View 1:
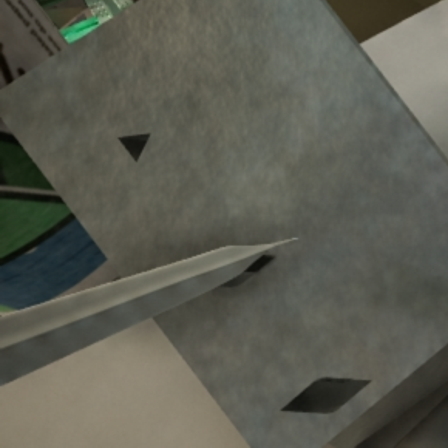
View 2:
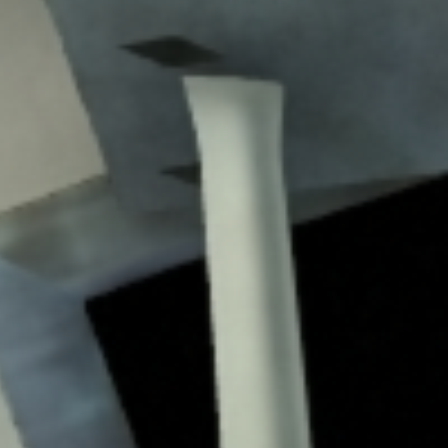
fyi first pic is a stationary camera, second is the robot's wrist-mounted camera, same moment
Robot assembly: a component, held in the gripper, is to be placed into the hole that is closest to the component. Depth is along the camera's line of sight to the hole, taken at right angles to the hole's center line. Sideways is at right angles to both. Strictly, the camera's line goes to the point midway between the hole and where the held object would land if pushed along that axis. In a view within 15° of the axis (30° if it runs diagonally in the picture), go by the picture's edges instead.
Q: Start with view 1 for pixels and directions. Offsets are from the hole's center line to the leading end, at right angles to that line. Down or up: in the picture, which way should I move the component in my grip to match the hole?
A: down
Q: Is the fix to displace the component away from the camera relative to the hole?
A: Yes
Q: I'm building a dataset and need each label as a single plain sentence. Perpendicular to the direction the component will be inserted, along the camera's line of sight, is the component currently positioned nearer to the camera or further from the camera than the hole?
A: It is positioned nearer to the camera.
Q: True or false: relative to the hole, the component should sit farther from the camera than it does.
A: True
